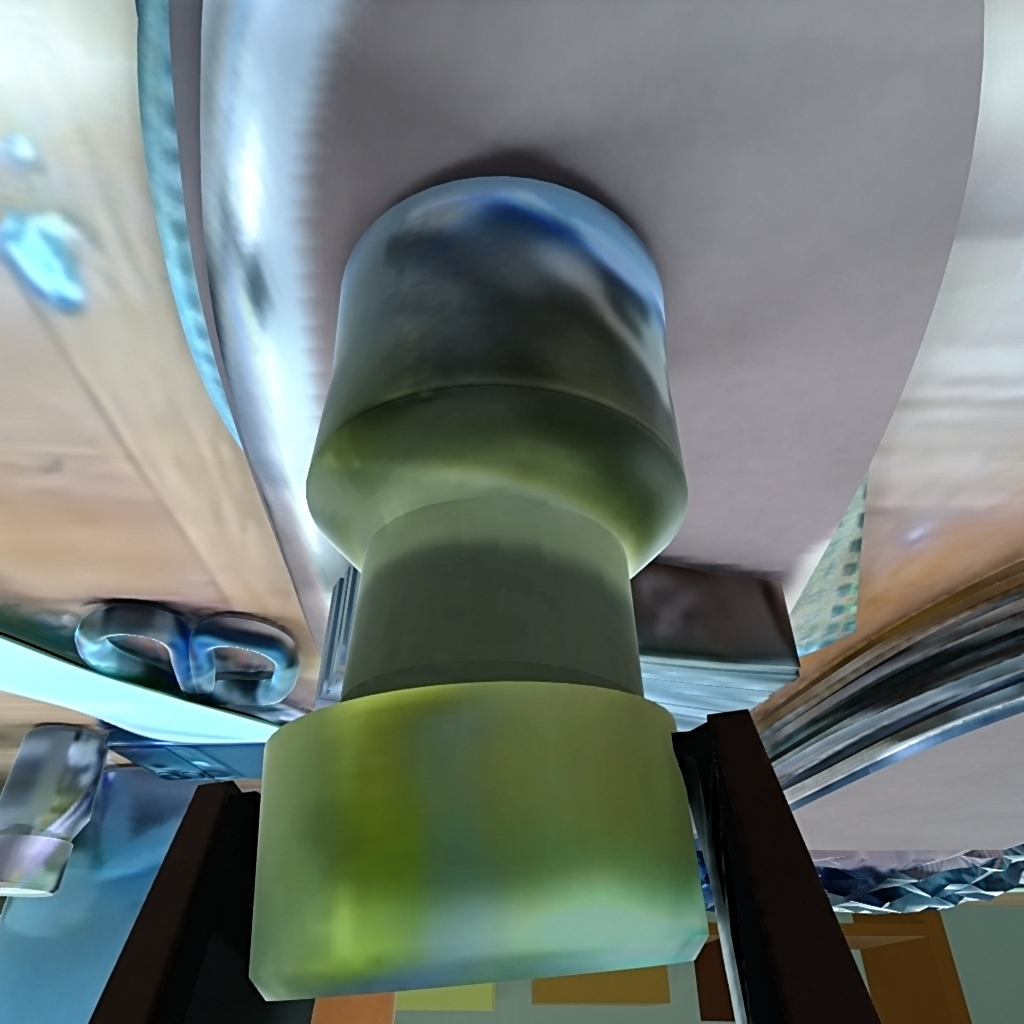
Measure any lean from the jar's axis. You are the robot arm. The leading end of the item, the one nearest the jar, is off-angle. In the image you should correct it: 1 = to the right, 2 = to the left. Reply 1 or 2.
1
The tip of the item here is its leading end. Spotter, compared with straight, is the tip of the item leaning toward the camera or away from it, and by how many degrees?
Toward the camera, 3°
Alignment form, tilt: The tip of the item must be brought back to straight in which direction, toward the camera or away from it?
The tip must be brought back 3° away from the camera.
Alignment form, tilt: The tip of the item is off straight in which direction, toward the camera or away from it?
The tip is off straight by 3° toward the camera.
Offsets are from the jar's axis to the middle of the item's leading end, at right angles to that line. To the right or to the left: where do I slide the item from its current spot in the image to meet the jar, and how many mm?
To the right, 1.9 mm
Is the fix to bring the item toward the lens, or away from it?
Away from the lens, 4.9 mm.
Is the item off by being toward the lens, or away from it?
Toward the lens, 4.9 mm.
